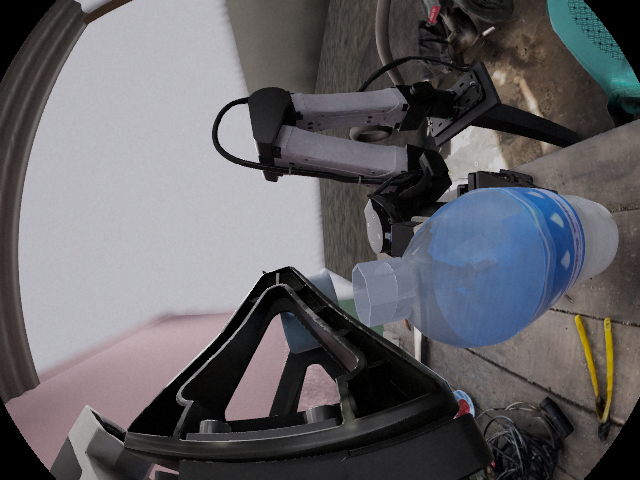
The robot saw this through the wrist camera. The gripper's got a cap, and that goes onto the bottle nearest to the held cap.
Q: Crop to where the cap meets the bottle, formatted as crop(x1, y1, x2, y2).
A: crop(270, 230, 410, 370)
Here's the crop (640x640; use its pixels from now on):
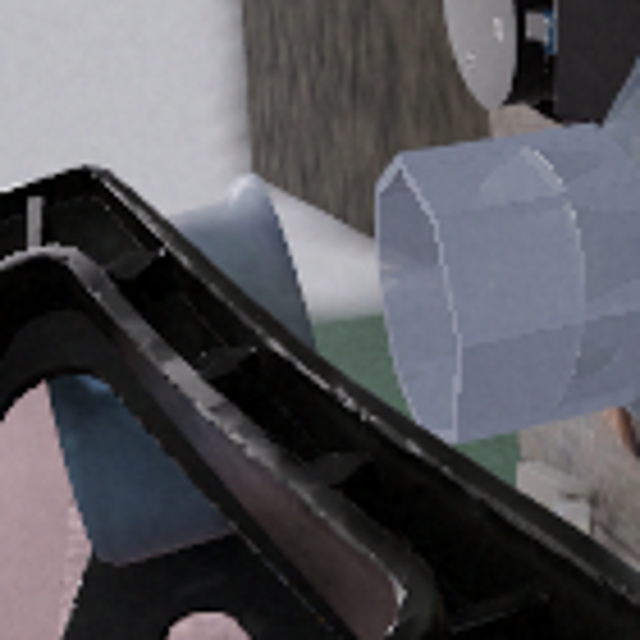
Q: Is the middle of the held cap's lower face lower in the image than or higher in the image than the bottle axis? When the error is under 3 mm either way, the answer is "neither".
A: neither
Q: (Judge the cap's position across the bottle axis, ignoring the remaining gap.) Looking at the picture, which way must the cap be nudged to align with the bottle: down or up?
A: Up
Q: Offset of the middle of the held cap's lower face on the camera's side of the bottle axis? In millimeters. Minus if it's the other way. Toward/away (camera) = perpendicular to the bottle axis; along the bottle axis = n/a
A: -2.1
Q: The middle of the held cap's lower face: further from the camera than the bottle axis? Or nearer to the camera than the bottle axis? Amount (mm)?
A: 2.1 mm further
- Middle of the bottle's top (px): (412,304)
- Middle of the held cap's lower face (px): (290,347)
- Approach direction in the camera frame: [0.99, -0.11, 0.11]
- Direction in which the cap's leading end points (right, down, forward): [0.97, -0.20, 0.12]
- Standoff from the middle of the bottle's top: 11.4 mm
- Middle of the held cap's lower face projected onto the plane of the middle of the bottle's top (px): (410,328)
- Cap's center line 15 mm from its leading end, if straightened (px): (128,368)
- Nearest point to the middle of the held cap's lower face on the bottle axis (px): (290,322)
